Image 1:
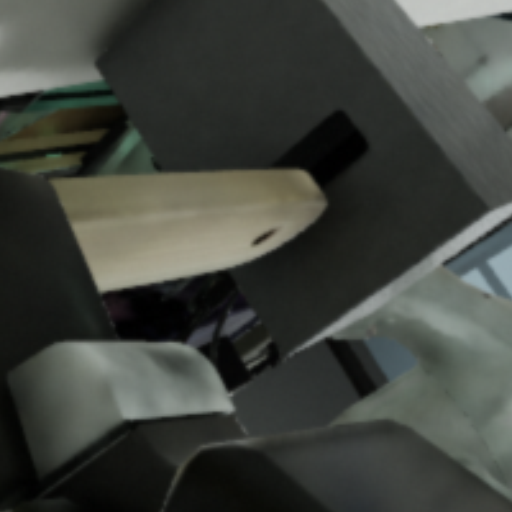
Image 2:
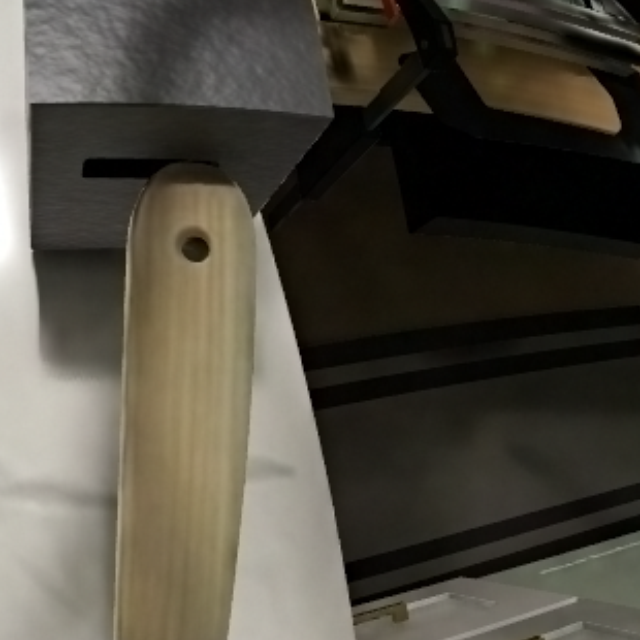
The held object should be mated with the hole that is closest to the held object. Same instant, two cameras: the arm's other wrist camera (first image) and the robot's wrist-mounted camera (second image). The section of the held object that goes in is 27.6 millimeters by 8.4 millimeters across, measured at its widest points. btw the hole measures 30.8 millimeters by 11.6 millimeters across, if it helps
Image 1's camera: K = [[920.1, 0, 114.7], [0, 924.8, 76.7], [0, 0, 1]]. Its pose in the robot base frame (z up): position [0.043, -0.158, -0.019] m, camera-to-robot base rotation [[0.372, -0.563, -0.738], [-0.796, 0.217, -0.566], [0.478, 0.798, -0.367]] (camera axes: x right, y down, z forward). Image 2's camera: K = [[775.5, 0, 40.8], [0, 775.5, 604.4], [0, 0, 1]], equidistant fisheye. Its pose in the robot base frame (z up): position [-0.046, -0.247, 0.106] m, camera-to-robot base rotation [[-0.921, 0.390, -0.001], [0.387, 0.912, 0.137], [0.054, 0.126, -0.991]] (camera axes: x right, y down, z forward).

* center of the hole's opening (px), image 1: (306, 167)
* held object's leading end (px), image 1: (293, 216)
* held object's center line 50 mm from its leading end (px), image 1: (182, 225)
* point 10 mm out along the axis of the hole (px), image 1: (285, 171)
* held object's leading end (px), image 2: (194, 167)
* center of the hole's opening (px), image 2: (150, 168)
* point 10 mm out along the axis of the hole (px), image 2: (153, 207)
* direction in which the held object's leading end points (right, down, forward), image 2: [0.07, -0.98, -0.16]
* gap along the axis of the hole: 2.5 mm
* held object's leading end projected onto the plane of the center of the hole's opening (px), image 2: (193, 157)
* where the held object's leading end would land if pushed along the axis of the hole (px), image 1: (297, 215)
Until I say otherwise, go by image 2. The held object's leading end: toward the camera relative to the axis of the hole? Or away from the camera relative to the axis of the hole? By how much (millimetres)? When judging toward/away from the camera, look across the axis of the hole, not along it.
toward, 5.2 mm
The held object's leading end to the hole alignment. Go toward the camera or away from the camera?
away
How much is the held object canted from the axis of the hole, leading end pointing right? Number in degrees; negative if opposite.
6
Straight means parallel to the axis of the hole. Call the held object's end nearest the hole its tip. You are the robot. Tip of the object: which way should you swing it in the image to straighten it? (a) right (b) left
b
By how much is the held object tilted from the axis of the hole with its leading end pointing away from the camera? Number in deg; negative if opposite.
-1
